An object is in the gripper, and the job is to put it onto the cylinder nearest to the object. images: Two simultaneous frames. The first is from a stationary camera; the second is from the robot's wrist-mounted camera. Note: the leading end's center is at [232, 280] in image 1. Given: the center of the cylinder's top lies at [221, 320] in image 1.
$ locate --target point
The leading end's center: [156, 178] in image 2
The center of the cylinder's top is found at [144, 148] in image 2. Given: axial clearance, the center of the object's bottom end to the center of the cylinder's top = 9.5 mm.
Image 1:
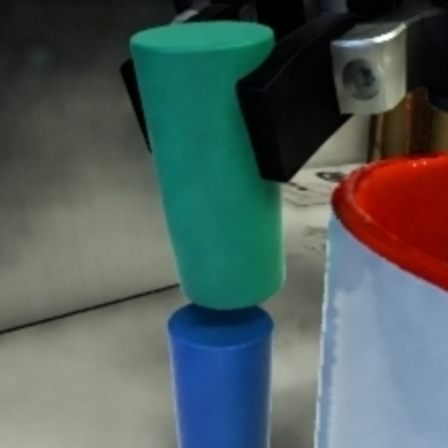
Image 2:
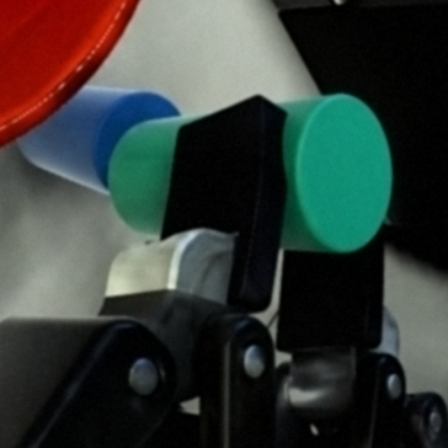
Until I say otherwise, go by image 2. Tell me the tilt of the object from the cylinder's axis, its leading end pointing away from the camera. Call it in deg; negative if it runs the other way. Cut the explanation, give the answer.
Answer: -1

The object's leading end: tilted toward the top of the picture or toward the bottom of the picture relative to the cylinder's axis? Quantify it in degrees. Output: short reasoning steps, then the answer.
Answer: Leading end at [156, 178]
50 mm back along its center line: [313, 175]
If it were straight, that would be at [301, 219]
The difference has a component of 45.7 px toward the top of the picture
At about 5.27 px/mm, that's 45.7 / 5.27 = 8.7 mm
Its rear end leans asin(8.7 / 50) = 10° that way, so its leading end points toward the bottom of the picture
Final answer: 10° down
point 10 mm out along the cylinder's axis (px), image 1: [220, 287]
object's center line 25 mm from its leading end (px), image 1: [222, 193]
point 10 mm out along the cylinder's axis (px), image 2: [165, 153]
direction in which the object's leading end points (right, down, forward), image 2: [-0.71, 0.13, 0.69]
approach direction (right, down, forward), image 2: [-0.66, -0.03, 0.75]
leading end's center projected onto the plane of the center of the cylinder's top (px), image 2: [137, 173]
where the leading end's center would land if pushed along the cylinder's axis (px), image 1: [233, 311]

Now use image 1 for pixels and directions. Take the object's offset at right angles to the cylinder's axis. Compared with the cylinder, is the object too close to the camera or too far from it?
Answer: Too far

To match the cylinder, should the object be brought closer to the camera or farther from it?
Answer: Closer
